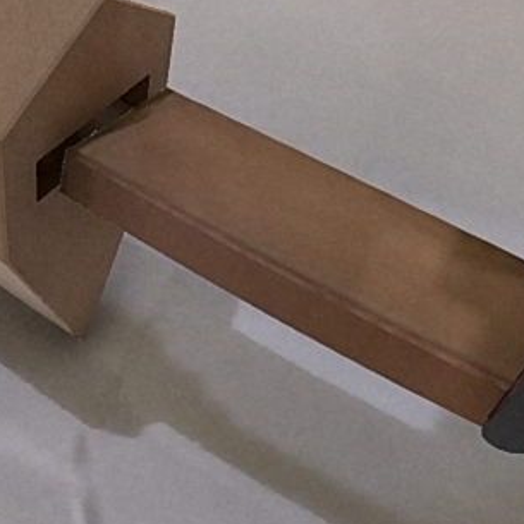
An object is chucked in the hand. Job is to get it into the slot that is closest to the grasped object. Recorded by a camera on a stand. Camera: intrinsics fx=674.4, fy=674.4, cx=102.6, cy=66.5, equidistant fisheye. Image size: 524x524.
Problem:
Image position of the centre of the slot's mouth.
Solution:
(97, 134)
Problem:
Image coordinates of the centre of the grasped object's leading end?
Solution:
(113, 133)
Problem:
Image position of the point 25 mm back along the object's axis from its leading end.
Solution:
(228, 193)
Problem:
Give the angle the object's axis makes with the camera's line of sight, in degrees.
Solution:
64
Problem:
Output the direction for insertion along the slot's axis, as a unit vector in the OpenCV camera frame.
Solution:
[-0.80, -0.37, 0.47]
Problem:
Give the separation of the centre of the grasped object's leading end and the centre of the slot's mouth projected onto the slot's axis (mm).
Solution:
2.8
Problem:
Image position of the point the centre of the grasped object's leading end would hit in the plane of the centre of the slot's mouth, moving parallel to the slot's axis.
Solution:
(101, 127)
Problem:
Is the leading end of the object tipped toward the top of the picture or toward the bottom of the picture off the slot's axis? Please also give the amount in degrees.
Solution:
1° up
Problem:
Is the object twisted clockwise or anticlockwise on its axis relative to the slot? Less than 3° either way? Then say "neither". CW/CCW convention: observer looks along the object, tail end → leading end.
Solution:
Clockwise
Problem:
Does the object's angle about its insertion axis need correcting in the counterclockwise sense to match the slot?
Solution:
Yes.
